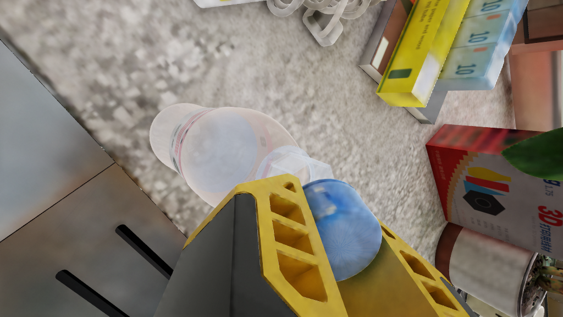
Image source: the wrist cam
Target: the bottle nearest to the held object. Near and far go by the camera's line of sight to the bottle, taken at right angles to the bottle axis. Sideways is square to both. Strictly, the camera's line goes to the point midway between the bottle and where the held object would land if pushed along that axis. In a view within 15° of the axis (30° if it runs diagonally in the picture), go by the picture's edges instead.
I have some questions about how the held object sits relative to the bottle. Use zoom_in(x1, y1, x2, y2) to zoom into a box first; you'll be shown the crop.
zoom_in(230, 120, 390, 280)
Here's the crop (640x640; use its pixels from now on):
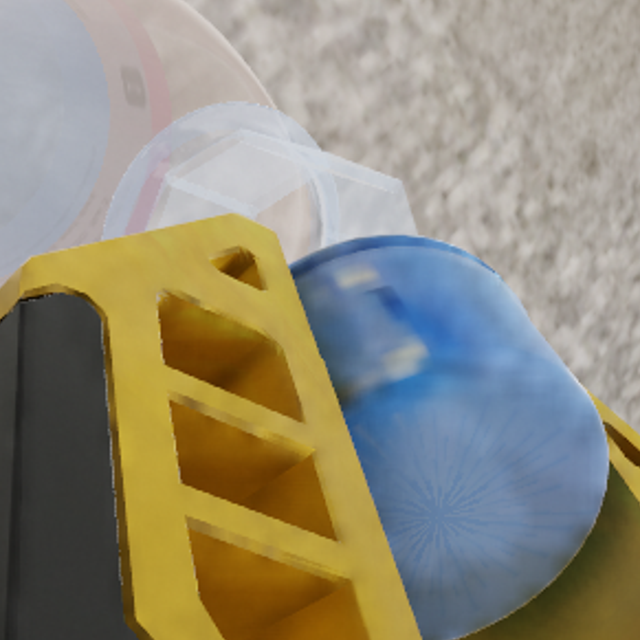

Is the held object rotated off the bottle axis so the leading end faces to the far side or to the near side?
Far side

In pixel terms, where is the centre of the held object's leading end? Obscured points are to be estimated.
[364, 380]

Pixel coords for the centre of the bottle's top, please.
[327, 286]

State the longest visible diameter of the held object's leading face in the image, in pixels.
339

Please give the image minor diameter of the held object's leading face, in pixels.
267

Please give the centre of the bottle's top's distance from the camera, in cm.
11.8 cm

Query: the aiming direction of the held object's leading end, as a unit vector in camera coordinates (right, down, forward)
[-0.19, -0.41, 0.89]

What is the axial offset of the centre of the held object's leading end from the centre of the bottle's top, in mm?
7.6

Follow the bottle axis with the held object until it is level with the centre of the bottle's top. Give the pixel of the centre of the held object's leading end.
[315, 354]

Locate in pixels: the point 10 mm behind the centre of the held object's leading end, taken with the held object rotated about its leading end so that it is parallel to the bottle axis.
[438, 418]

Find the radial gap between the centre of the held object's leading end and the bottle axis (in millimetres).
7.1
